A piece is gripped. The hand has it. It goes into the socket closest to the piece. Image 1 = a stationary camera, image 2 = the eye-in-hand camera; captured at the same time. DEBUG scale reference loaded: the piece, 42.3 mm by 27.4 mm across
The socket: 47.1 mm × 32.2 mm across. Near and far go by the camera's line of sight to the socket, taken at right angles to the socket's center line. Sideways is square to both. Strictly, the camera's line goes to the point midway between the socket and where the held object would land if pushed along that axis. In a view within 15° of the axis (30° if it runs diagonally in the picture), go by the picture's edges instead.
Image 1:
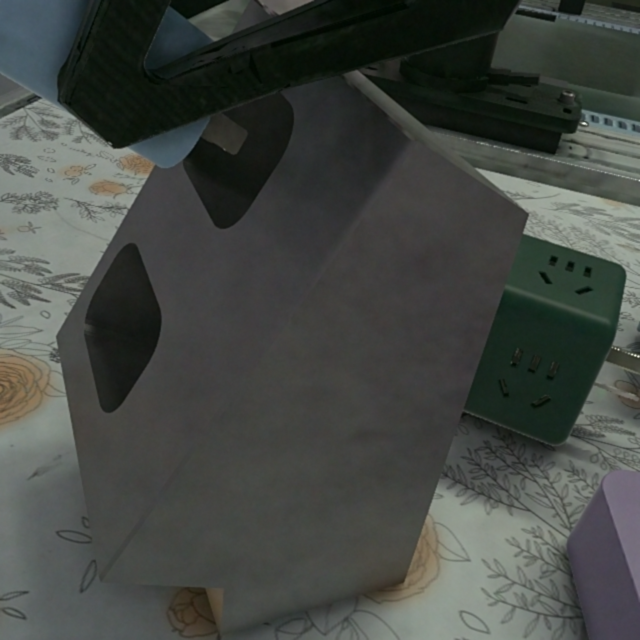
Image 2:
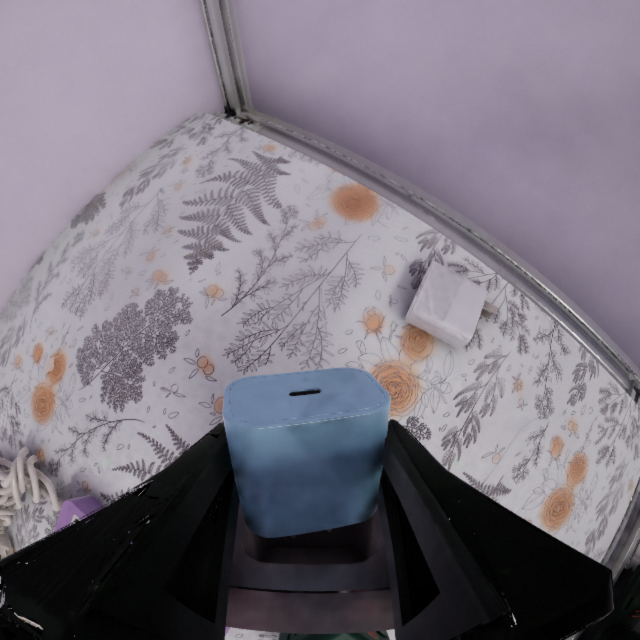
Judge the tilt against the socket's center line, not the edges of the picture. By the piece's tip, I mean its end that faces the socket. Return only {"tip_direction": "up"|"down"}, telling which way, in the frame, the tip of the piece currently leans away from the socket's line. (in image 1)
{"tip_direction": "down"}
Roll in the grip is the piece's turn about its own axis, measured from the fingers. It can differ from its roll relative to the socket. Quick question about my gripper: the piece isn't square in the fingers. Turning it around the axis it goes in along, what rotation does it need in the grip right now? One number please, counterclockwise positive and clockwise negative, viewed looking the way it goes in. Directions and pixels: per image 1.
-13°
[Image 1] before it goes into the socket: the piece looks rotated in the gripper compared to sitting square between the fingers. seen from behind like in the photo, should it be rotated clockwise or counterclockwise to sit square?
clockwise
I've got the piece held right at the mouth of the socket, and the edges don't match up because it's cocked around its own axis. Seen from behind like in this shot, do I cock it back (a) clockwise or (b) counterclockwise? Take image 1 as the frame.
a
